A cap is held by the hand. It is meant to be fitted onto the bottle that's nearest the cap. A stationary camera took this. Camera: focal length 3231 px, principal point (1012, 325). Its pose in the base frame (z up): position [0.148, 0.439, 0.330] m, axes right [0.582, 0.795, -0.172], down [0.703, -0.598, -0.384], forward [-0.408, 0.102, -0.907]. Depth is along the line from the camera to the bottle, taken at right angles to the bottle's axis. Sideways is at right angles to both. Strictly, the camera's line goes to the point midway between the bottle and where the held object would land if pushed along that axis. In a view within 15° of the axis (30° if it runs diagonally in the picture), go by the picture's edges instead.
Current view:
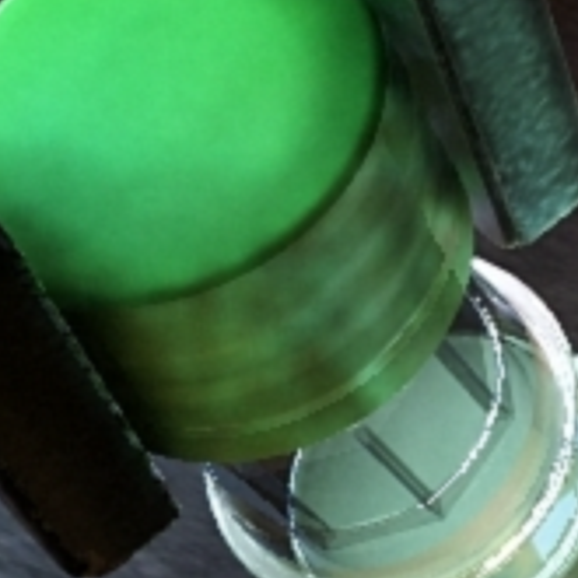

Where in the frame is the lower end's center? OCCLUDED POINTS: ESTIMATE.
(259, 270)

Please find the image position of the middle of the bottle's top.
(286, 321)

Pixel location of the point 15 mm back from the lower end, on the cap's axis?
(172, 129)

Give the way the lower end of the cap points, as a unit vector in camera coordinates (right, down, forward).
[0.11, 0.50, 0.86]

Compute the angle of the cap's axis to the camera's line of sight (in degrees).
37°

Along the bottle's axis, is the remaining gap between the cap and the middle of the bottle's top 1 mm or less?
no

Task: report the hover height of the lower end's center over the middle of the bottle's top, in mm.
9.0 mm

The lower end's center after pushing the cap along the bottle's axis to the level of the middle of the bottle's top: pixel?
(316, 330)

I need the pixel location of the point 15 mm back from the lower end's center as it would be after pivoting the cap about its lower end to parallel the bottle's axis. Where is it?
(152, 159)

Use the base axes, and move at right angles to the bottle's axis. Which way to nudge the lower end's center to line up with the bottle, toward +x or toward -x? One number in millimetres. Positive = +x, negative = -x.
-1.8

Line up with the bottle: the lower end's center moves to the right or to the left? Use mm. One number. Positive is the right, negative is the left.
-0.9

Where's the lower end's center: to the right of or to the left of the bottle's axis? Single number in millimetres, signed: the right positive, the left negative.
0.9

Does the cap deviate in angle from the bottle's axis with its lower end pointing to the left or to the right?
left

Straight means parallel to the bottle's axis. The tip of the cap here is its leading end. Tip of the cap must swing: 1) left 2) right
2

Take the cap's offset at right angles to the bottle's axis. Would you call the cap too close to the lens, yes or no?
Yes

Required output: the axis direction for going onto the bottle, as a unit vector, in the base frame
[0.00, 0.00, -1.00]

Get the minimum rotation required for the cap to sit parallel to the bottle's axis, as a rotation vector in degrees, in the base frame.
[7, 4, 0]

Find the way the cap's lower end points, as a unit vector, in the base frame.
[0.06, -0.12, -0.99]

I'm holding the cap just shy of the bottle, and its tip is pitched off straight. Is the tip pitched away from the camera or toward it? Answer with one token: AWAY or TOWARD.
TOWARD
